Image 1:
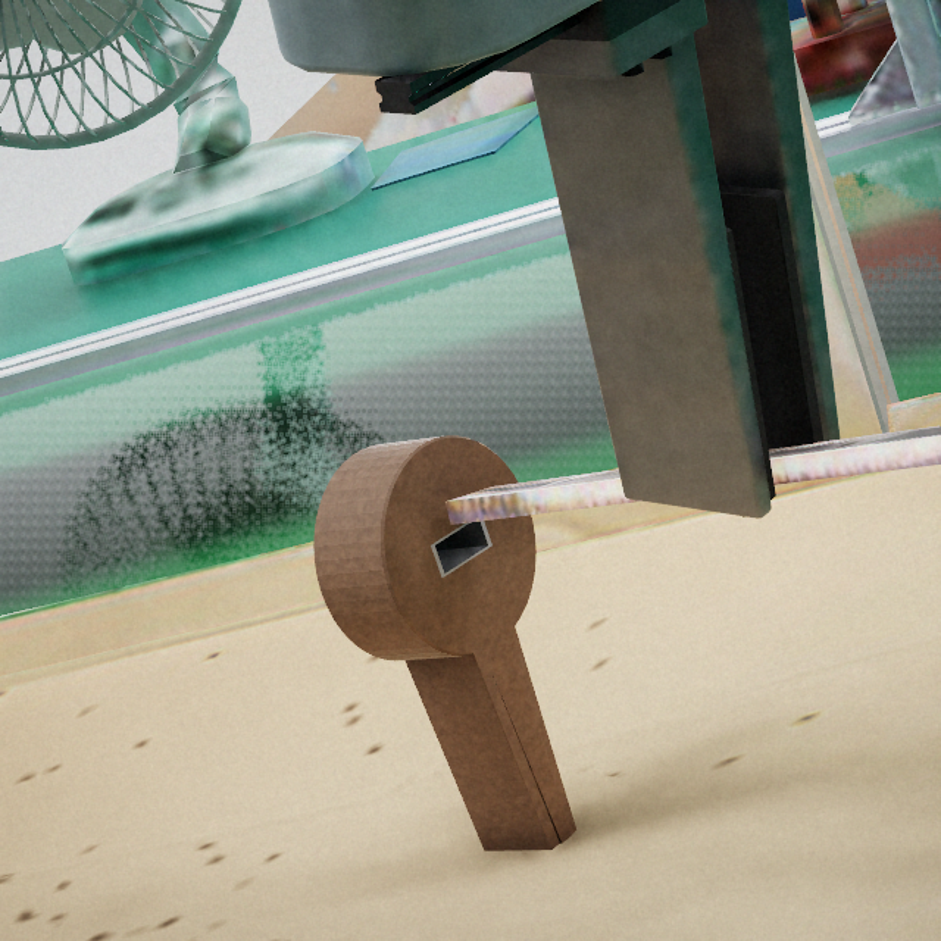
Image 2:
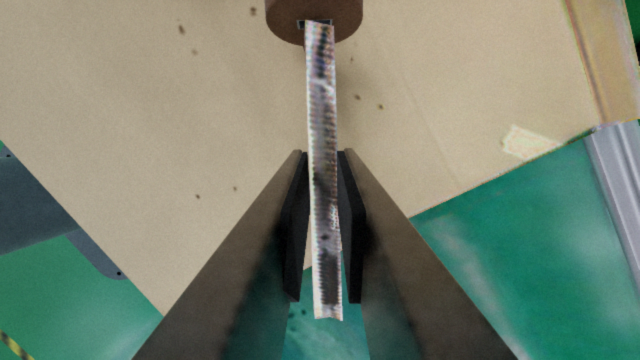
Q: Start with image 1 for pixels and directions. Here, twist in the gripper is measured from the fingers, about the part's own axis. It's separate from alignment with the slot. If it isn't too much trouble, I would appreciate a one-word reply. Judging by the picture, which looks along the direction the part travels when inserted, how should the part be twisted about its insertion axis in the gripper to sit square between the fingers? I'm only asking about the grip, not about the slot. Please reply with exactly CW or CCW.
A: CCW
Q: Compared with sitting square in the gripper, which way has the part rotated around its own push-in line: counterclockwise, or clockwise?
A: It has rotated clockwise, by 12 degrees.
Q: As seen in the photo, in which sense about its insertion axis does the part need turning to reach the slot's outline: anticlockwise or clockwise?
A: anticlockwise
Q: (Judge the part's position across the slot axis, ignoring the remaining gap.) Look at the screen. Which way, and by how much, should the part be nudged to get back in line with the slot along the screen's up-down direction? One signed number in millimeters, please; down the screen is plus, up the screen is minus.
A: +7 mm
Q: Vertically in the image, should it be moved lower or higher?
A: Lower
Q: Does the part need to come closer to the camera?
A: No.
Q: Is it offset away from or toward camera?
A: Toward
